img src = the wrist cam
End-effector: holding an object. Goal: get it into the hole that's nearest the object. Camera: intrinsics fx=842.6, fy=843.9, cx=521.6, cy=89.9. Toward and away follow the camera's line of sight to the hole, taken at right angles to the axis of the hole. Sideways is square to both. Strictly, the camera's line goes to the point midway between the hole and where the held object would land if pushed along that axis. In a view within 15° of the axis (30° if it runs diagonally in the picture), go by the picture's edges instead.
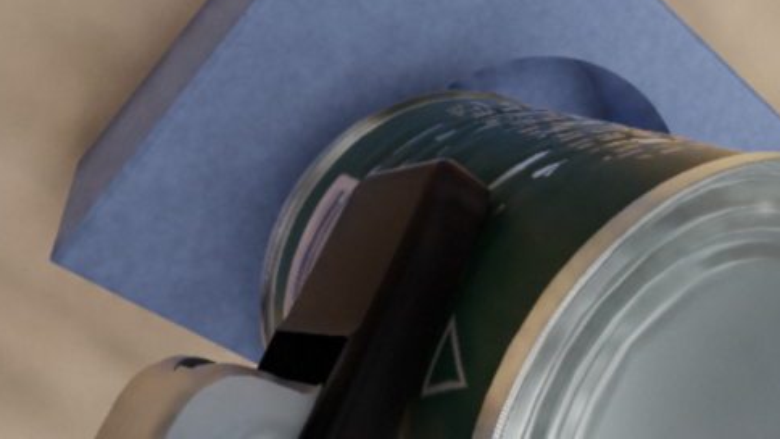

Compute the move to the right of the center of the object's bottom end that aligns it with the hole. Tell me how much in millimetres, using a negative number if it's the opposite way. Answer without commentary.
17
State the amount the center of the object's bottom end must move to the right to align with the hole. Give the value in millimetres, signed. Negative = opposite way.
17
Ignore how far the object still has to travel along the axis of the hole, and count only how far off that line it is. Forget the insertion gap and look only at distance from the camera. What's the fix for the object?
Move it away from the camera.
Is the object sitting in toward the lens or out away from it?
in
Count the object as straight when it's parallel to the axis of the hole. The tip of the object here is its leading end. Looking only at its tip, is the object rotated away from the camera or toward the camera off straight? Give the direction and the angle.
Away from the camera, 2°
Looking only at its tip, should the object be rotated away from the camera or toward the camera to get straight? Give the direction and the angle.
Toward the camera, 2°
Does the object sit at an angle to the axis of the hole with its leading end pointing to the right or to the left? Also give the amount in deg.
11° left
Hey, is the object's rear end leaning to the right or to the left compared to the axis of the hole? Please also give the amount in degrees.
11° right
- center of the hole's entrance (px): x=531, y=229
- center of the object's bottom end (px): x=449, y=275
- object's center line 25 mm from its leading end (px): x=517, y=320
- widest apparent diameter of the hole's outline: 357 px
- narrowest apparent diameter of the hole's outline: 299 px
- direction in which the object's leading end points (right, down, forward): [-0.50, -0.09, 0.86]
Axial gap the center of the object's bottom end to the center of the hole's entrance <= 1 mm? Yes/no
no
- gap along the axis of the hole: 14 mm
